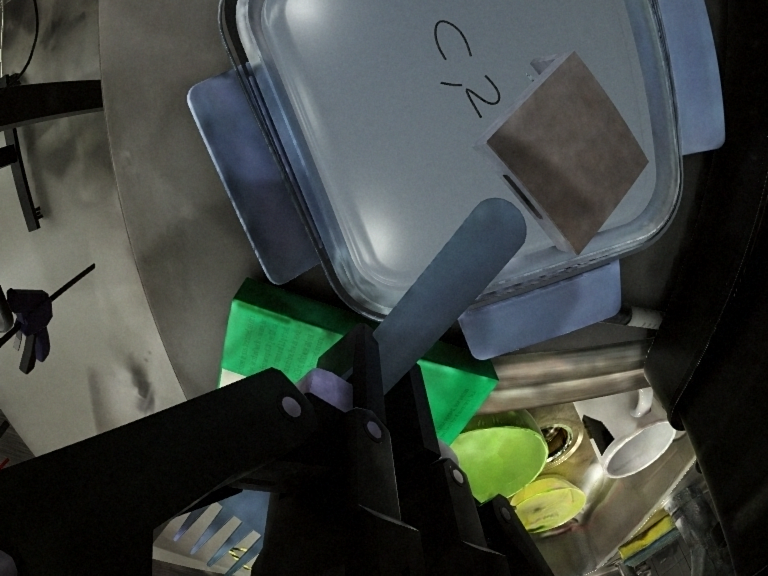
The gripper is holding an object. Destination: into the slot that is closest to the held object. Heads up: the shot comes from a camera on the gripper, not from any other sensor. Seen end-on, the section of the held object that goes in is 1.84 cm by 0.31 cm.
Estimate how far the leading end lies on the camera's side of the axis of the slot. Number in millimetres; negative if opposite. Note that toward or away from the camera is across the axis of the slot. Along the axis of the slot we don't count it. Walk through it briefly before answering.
Leading end at (514, 206), slot at (523, 197)
Gap along the axis ≈ 4.2 mm
Pushed straight in, it lands at (523, 197)
Its miss has a component of 0.4 px farther from the camera
Scale that way ≈ 1.06 px/mm
Offset = 0.4 / 1.06 = 0.4 mm
So: -0.4
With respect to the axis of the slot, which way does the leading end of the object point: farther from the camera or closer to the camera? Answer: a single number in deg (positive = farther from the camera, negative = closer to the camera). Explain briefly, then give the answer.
If it were straight, the object would be seen about 72° from end-on
It's seen about 68° from end-on
Its rear end leans 72 - 68 = 4° closer to the camera, so its leading end points farther from the camera
So: 4
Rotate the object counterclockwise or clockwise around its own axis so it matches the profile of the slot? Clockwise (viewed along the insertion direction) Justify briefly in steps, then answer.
Across its leading end, its midline runs from (502, 195) to (527, 218)
Matched to the slot, that would run from (504, 194) to (525, 218)
So it's rolled about 15° counterclockwise
So: Clockwise
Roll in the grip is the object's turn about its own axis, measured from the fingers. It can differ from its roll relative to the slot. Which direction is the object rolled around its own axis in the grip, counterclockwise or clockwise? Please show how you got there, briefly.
Across its leading end, its midline runs from (502, 195) to (527, 218)
Square in the fingers, that would run from (504, 194) to (524, 218)
So it's rolled about 19° counterclockwise
So: Counterclockwise
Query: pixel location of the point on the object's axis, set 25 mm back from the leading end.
(464, 268)
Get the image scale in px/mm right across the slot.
3.3
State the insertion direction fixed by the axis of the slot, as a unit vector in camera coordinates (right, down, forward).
[0.68, -0.73, -0.09]
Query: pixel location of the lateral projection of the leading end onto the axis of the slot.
(515, 206)
